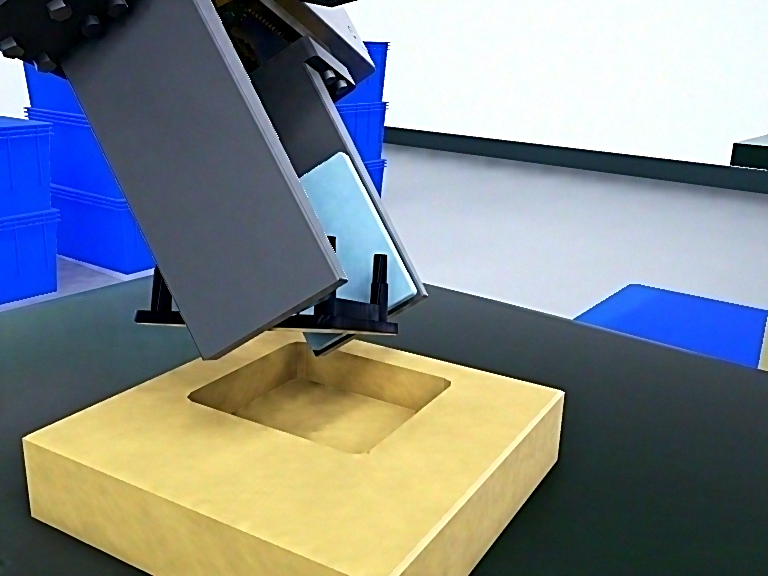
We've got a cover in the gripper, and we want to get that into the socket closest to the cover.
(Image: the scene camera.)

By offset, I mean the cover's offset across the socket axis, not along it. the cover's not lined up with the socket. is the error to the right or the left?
to the left
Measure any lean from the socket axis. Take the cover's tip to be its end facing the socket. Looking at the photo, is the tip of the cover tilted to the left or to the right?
To the left.
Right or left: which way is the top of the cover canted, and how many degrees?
Right, 3 degrees
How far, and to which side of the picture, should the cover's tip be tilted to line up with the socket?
3° to the right
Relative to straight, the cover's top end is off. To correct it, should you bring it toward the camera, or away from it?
toward
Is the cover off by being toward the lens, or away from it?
Toward the lens, 6.7 mm.
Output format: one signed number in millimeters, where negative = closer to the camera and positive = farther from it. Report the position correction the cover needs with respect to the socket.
6.7
